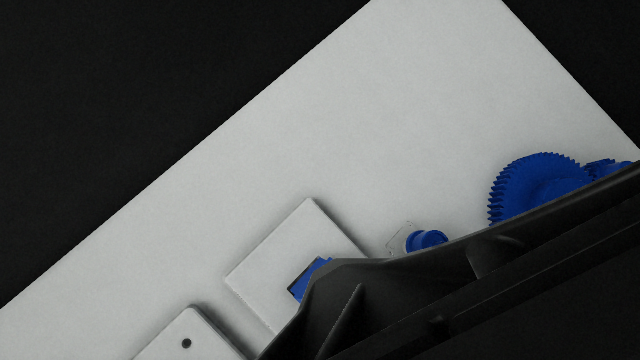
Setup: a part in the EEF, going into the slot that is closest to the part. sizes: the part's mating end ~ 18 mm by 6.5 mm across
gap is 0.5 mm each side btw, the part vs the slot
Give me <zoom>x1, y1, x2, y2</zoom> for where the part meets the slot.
<zoom>270, 220, 370, 320</zoom>
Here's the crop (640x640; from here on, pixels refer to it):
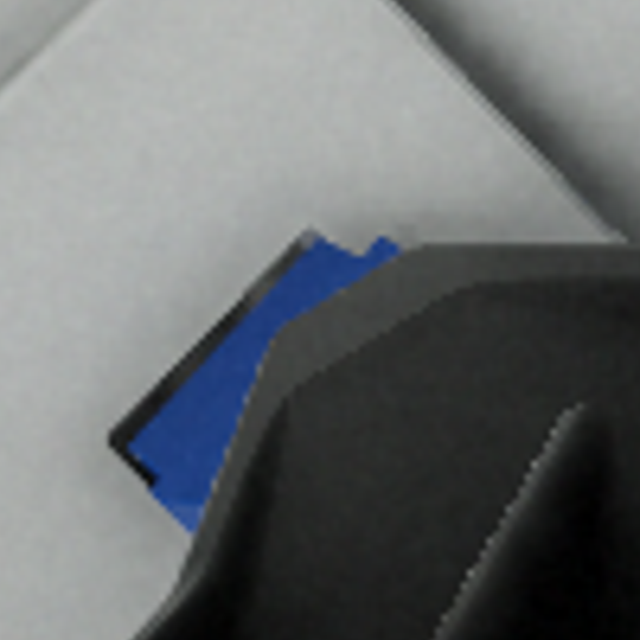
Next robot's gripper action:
Swing the part's tail end 11° left and 11° up in the image, pivoting on its leading end. Then guide it straight in.
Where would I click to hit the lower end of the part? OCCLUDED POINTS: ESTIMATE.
(256, 373)
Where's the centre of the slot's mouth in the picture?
(249, 371)
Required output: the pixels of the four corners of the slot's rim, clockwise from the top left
(312, 223), (390, 305), (184, 523), (103, 440)
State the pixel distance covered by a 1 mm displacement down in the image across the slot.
15.5
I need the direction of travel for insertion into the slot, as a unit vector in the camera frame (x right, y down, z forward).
[-0.21, 0.17, 0.96]
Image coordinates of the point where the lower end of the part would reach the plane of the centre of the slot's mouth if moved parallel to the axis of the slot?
(245, 368)
